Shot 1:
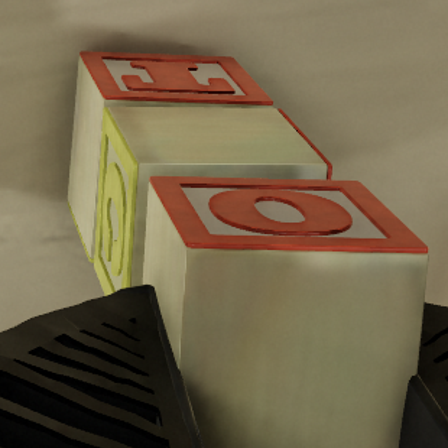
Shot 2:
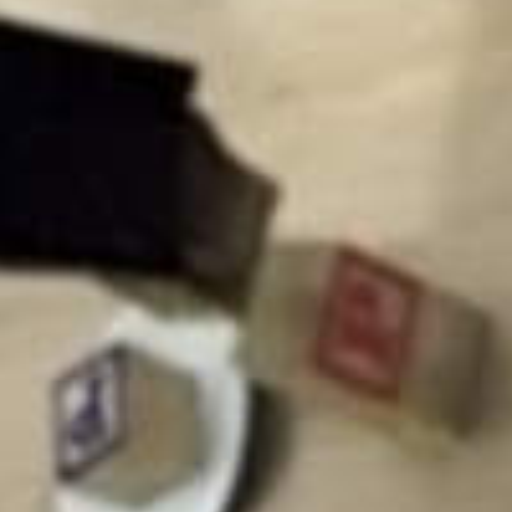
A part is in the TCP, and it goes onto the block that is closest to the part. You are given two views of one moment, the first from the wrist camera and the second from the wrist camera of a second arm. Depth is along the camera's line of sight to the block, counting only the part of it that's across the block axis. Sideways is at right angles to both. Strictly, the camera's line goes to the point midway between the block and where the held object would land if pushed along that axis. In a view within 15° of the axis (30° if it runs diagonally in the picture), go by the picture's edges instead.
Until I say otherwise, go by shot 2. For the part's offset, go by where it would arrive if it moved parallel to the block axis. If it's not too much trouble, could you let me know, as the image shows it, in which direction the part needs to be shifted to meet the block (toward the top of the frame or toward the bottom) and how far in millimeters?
Toward the bottom of the frame, 3 mm
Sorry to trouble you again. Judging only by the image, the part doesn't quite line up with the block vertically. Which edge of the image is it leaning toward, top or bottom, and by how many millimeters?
Top, 3 mm
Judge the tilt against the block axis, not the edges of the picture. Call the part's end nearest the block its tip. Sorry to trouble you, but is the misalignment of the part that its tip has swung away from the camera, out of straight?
No
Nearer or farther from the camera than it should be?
farther
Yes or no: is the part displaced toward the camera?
No
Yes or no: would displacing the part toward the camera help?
Yes
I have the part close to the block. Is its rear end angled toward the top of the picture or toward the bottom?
Top
